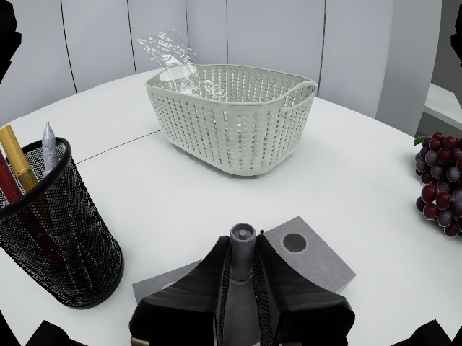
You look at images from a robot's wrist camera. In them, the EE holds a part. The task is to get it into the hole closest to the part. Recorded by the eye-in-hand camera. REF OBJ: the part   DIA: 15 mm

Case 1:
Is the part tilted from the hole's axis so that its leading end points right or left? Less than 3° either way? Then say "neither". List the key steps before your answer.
Leading end at (240, 269)
30 mm back along its center line: (242, 239)
If it were straight, that would be at (241, 241)
The difference has a component of 0.8 px right
At about 2.0 px/mm, that's 0.8 / 2.0 = 0.4 mm
Its upper end leans asin(0.4 / 30) = 1° that way, so its leading end points left
=> neither
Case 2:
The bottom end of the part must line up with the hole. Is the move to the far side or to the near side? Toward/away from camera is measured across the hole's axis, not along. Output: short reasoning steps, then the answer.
Leading end at (240, 269), hole at (240, 270)
Gap along the axis ≈ 5.0 mm
Pushed straight in, it lands at (240, 273)
Its miss has a component of 3.2 px to the near side
Scale that way ≈ 1.38 px/mm
Offset = 3.2 / 1.38 = 2.3 mm
=> far side
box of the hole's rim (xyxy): [227, 259, 253, 281]
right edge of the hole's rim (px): (253, 270)
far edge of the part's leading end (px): (241, 259)
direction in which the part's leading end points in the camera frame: [0.01, 0.82, 0.57]
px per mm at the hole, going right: 1.6
